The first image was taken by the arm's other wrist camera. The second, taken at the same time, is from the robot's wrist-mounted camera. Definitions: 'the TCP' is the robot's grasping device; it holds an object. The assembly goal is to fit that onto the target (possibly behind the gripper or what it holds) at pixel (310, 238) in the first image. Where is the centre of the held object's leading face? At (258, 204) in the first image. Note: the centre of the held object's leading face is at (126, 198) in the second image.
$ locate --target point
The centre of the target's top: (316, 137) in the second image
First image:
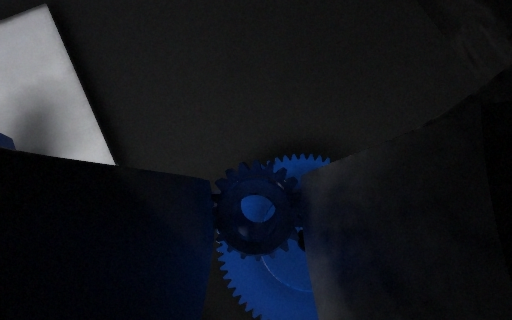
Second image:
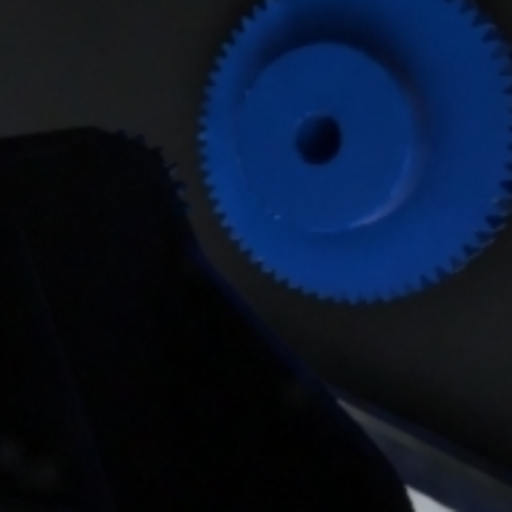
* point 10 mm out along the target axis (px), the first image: (316, 236)
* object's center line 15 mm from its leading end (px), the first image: (256, 213)
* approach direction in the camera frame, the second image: [0.61, -0.09, 0.79]
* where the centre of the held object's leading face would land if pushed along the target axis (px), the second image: (232, 185)
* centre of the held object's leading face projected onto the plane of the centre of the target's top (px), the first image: (254, 218)
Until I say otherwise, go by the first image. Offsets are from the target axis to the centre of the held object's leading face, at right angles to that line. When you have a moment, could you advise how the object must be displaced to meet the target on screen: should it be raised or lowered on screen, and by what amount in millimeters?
Lowered, 6.4 mm
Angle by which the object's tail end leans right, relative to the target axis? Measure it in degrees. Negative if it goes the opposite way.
-3.9
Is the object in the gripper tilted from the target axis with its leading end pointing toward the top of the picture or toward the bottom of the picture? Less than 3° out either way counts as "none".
up
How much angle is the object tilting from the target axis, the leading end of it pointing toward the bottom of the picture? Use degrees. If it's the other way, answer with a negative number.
-14.5
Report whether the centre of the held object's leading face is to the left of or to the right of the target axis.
left
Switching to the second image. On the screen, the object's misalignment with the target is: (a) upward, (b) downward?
(b) downward
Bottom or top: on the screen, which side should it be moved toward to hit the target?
top
